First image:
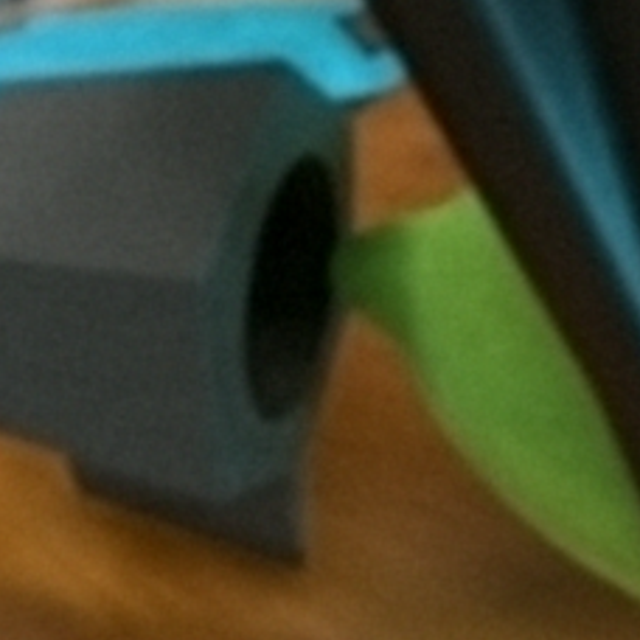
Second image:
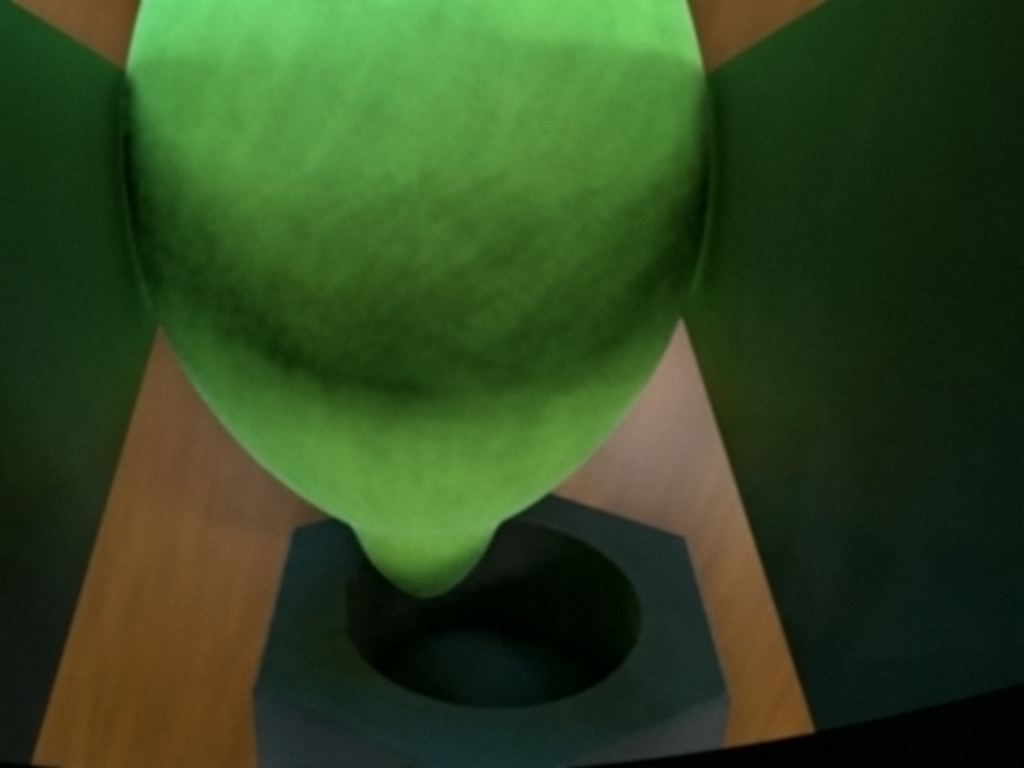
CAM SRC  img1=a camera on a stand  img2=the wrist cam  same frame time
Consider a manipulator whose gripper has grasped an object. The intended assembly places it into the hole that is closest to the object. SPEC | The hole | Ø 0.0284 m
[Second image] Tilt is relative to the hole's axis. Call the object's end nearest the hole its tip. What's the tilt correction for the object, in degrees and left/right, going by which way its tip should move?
2° left
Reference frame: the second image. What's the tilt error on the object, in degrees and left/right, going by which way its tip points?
2° right
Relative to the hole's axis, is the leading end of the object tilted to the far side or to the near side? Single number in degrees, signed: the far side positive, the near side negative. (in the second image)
-9
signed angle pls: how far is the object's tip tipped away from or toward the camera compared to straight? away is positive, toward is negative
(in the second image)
-9°
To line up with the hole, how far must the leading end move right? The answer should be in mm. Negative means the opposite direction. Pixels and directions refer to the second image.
6
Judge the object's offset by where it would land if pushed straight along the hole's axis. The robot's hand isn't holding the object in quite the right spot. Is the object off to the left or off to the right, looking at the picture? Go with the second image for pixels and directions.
It's off to the left.
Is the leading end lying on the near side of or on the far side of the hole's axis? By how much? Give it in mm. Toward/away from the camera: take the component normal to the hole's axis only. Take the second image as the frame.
1 mm to the near side
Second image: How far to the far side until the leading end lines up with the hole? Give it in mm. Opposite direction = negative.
1
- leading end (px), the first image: (331, 260)
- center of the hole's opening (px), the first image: (296, 290)
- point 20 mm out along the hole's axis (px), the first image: (533, 318)
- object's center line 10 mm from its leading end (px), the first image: (436, 281)
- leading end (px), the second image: (426, 593)
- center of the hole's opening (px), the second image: (492, 603)
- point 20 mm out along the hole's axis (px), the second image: (501, 419)
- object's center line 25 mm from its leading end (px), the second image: (422, 336)
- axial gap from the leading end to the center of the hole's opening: 1 mm
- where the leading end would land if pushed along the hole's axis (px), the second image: (426, 605)
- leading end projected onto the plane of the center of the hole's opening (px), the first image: (316, 258)
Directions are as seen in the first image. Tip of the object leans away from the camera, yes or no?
No
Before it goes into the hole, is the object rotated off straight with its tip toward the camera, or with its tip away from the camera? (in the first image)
It's rotated with its tip toward the camera.
